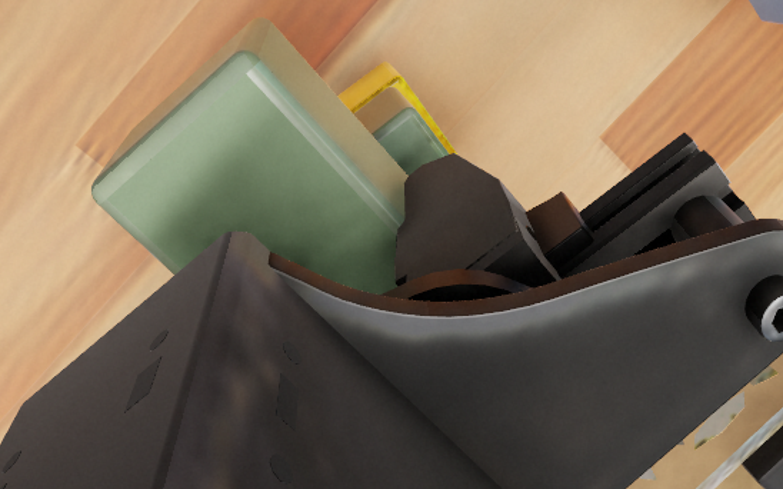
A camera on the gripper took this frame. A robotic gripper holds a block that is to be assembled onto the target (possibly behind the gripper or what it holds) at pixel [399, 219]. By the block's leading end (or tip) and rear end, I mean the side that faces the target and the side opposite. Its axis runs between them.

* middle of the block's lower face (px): [377, 266]
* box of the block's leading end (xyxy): [125, 10, 587, 463]
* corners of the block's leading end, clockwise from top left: [125, 134], [263, 10], [587, 376], [465, 463]
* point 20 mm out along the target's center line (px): [414, 253]
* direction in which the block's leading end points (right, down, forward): [-0.09, -0.44, 0.89]
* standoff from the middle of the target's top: 8 mm
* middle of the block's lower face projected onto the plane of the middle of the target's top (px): [372, 252]
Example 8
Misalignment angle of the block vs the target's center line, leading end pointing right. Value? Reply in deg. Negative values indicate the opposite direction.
6
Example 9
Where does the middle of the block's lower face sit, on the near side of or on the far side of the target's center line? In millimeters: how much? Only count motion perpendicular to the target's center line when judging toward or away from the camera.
far side, 4 mm
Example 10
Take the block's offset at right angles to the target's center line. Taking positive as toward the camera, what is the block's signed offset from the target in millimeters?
-4 mm
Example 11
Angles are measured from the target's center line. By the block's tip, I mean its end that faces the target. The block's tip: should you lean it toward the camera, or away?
away
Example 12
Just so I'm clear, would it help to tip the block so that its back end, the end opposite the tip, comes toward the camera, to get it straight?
Yes
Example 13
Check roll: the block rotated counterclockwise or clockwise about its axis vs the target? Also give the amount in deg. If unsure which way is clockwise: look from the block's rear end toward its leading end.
0°
